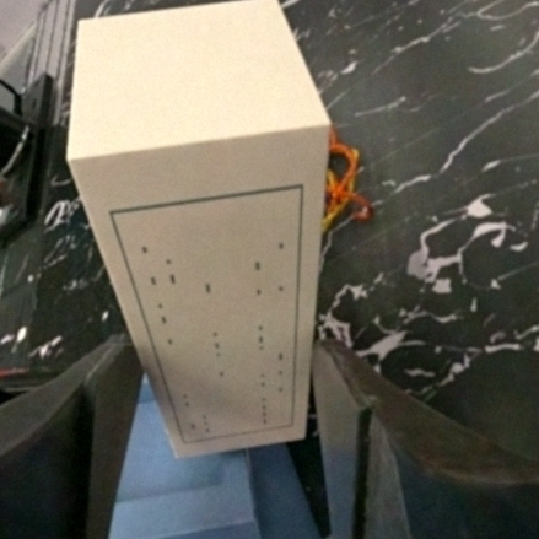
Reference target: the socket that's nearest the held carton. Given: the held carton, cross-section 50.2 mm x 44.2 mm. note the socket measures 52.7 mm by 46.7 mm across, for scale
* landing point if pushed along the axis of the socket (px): (236, 409)
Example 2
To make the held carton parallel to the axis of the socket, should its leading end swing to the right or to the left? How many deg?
right, 1°
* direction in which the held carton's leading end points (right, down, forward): [0.05, 0.62, 0.78]
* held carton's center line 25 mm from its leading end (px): (225, 346)
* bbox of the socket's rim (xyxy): [86, 371, 222, 508]
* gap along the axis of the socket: 14.1 mm
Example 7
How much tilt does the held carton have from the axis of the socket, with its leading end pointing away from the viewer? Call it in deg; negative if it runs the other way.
12
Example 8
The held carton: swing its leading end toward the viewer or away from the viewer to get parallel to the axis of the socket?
toward
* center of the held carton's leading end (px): (230, 385)
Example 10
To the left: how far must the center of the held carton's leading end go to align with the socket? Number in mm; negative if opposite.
31.8
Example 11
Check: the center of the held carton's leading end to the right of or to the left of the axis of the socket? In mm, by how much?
right, 31.8 mm
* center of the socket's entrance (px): (154, 433)
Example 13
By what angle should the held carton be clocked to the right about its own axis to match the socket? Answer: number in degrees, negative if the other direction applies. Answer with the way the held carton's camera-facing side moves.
0
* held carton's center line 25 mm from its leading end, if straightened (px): (220, 336)
